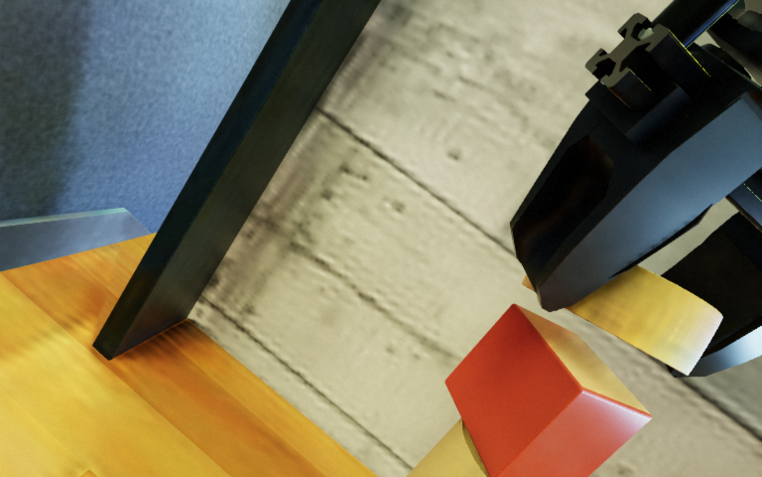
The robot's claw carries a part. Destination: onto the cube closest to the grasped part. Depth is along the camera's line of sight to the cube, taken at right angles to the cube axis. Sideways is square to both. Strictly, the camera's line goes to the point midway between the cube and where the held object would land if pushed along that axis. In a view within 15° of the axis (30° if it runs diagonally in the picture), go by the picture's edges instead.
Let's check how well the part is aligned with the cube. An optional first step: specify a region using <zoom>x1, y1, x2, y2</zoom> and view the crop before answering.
<zoom>380, 157, 700, 477</zoom>
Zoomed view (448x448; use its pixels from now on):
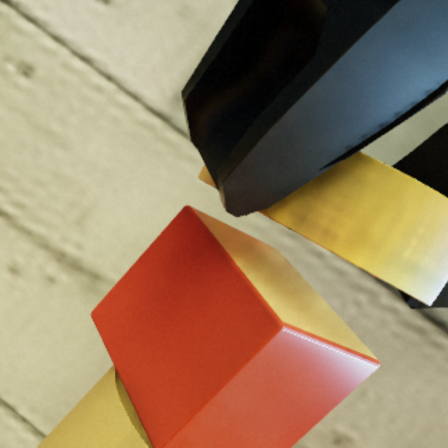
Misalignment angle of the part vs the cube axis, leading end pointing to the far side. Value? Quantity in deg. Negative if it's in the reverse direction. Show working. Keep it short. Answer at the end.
If it were straight, the part would be seen about 81° from end-on
It's seen about 90° from end-on
Its upper end leans 90 - 81 = 9° to the far side, so its leading end points to the near side
Answer: -9
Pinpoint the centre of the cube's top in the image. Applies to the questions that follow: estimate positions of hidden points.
[280, 279]
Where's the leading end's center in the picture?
[303, 236]
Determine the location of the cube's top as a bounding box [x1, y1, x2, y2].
[184, 201, 385, 365]
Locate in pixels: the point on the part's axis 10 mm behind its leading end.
[332, 187]
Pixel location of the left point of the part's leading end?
[198, 178]
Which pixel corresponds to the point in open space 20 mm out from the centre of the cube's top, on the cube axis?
[362, 196]
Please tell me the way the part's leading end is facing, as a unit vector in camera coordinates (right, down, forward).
[-0.48, 0.88, 0.06]
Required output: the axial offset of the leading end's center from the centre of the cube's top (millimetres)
8.3
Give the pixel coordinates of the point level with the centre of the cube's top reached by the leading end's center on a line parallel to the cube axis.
[271, 269]
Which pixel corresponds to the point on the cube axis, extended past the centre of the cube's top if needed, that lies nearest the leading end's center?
[313, 246]
